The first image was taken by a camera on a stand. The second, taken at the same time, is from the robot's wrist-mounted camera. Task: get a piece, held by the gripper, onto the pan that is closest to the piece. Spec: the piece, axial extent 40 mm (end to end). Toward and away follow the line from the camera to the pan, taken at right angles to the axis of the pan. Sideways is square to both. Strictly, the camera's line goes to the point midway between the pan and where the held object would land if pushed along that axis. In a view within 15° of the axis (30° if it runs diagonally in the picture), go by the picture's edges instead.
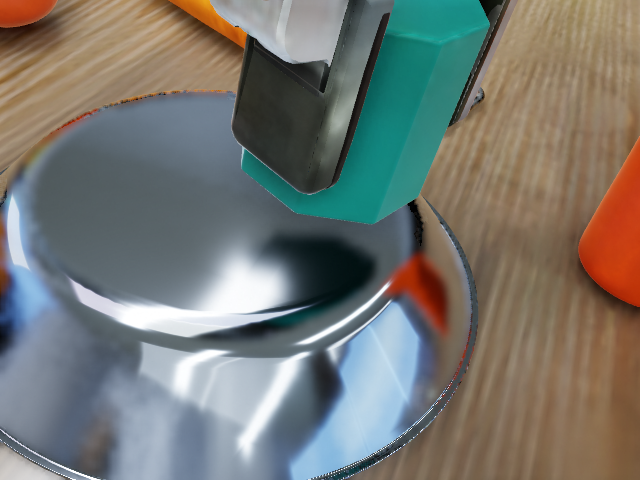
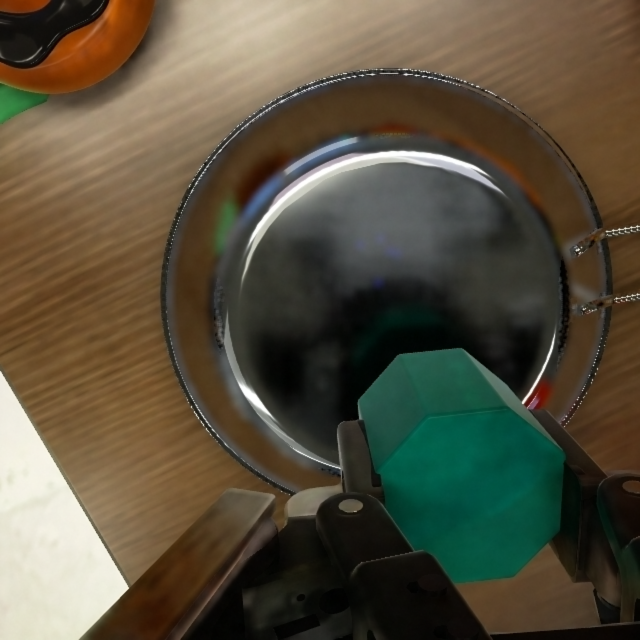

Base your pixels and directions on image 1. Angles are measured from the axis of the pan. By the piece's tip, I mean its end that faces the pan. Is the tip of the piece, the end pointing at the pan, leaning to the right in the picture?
No
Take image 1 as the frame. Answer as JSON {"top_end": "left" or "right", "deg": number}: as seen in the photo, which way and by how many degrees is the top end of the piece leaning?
{"top_end": "right", "deg": 5}
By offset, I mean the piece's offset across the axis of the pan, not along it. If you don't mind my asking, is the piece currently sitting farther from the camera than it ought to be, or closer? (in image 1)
closer
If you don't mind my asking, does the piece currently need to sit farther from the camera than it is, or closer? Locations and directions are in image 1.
farther
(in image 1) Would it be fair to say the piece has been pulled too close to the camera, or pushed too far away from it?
pulled
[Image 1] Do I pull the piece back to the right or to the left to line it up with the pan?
left
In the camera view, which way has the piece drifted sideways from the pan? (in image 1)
To the right
